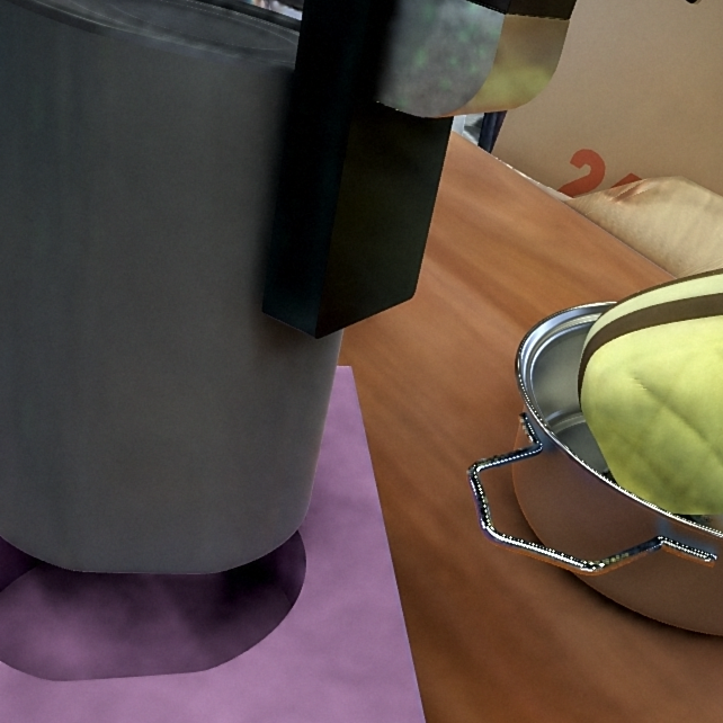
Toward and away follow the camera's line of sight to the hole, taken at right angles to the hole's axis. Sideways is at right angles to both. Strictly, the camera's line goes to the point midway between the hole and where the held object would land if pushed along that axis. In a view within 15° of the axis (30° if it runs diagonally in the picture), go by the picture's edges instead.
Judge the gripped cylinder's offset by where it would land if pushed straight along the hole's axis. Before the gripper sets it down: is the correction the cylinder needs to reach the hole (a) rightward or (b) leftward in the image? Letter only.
b
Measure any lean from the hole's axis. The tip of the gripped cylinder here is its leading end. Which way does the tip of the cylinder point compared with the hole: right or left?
Left
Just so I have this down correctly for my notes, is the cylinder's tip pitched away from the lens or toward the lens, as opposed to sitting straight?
Toward
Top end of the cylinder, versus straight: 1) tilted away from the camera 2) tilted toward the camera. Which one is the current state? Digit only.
1
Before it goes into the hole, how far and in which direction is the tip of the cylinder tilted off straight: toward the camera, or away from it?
5° toward the camera
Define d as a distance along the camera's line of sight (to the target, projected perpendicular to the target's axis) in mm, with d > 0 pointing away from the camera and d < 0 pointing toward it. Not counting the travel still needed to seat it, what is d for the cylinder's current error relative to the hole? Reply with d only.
7.9
